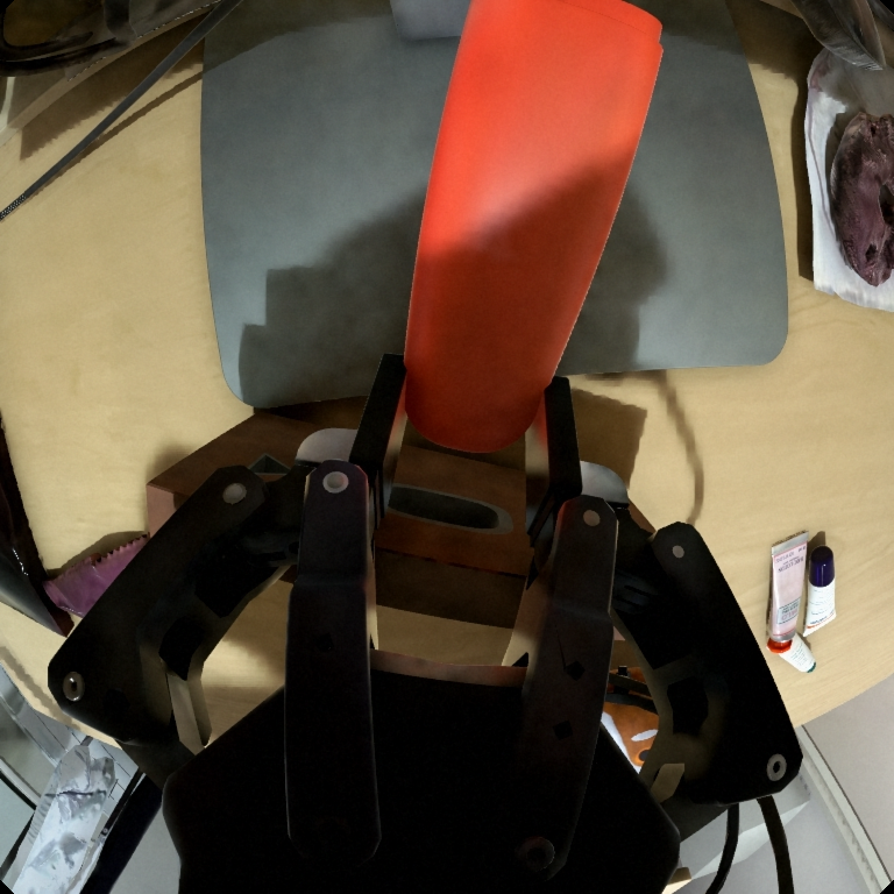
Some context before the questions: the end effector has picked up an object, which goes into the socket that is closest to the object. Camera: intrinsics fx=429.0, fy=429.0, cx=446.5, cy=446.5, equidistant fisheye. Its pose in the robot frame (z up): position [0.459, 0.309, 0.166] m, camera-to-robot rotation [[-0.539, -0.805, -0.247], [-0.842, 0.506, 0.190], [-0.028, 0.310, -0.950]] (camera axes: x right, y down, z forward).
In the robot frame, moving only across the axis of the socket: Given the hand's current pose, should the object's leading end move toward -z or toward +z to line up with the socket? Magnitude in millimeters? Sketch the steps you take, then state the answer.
Move to the right ≈ 0.1 mm, along [-0.72, -0.69, 0.07]
Move away from the viewer ≈ 0.2 mm, along [-0.05, -0.05, -1.00]
z: 0.1 × 0.07 + 0.2 × -1.0 = -0.2 mm
=> -z, 0.2 mm

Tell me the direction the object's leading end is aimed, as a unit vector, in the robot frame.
[-0.67, 0.69, -0.28]

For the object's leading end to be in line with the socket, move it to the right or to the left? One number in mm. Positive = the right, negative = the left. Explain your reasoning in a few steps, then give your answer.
Leading end at [457, 442], socket at [441, 507]
Gap along the axis ≈ 20.8 mm
Pushed straight in, it lands at [441, 507]
Its miss has a component of 0.3 px to the left
Scale that way ≈ 3.36 px/mm
Offset = 0.3 / 3.36 = 0.1 mm
=> 0.1

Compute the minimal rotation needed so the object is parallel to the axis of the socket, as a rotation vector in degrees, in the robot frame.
[12, 11, 0]

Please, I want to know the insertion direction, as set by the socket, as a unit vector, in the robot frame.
[-0.70, 0.72, 0.00]

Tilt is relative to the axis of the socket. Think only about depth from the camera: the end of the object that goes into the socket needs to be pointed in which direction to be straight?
Toward the camera

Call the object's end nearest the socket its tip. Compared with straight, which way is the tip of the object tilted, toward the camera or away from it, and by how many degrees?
Away from the camera, 16°

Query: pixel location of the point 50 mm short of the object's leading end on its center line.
[505, 267]
